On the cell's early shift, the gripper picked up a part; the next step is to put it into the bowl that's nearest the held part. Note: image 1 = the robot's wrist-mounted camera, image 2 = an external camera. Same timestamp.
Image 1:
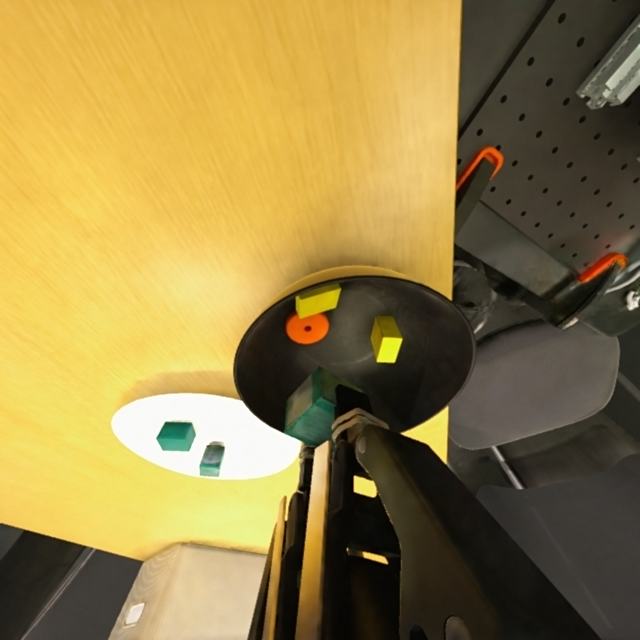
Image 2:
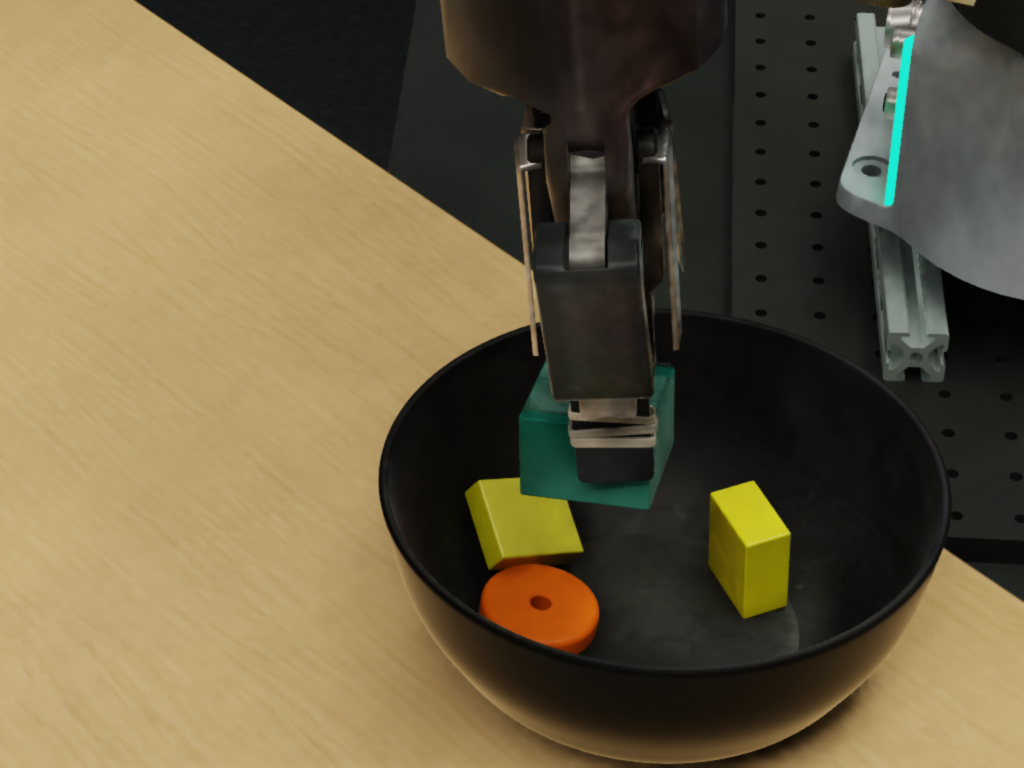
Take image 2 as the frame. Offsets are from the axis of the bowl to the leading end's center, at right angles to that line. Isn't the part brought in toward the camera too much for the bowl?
Yes
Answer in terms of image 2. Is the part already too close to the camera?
Yes
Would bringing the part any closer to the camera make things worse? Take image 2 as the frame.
Yes
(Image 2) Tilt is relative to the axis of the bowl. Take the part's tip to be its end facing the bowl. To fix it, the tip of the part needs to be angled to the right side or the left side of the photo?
It needs to be angled to the left side.
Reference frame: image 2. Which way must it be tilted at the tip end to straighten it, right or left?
left
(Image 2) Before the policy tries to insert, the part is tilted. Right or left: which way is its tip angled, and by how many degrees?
Right, 2 degrees
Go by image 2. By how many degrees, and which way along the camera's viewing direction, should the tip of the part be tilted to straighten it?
6° away from the camera
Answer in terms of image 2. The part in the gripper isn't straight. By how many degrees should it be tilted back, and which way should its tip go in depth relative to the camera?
6°, tip away from the camera
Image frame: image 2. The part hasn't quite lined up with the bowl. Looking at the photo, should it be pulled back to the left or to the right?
It should be pulled back to the right.
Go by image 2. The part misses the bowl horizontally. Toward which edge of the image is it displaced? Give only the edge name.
left
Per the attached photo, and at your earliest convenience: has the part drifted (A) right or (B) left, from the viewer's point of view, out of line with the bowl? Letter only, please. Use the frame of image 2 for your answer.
B
